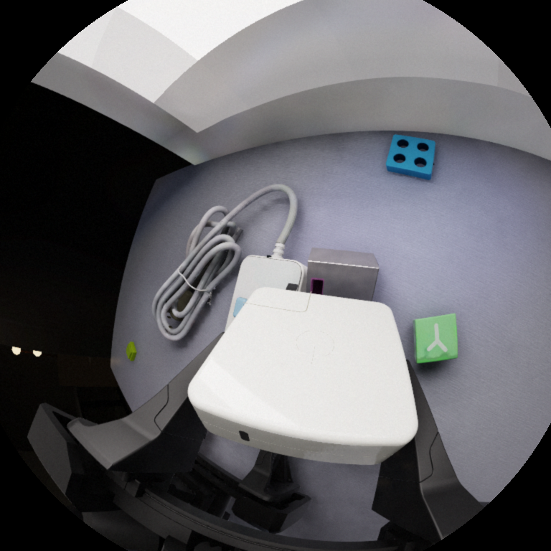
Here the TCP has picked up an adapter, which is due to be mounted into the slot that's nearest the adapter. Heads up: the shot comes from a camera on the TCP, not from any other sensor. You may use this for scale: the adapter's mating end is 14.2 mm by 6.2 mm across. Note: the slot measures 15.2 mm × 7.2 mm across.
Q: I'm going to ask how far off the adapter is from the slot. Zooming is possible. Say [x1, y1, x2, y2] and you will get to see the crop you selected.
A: [220, 240, 340, 360]
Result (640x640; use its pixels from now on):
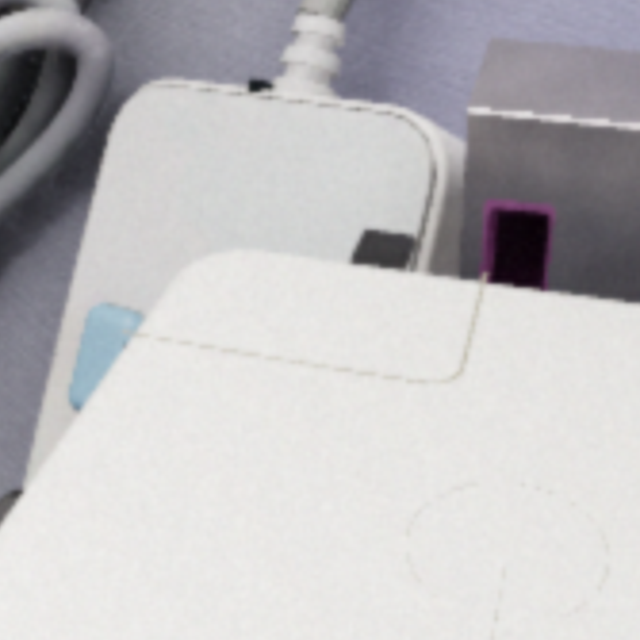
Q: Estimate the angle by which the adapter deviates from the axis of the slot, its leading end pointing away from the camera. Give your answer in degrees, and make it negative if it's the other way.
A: 1
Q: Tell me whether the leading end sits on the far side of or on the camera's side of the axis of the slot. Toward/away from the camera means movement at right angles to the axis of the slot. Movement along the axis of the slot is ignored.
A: Far side
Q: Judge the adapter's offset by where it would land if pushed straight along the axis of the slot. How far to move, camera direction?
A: 3.1 mm toward the camera.
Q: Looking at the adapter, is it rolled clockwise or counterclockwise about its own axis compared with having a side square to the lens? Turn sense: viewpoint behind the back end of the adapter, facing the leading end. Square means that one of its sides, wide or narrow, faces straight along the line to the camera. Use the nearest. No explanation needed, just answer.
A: Counterclockwise
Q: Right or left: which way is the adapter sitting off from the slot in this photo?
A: left
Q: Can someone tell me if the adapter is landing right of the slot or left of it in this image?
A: It's landing left of it.
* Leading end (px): (387, 283)
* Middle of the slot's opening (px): (514, 266)
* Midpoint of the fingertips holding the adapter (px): (473, 603)
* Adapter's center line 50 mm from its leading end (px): (266, 585)
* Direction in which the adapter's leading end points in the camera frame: [0.26, -0.43, 0.87]
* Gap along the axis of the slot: 6.4 mm
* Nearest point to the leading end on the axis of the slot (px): (509, 294)
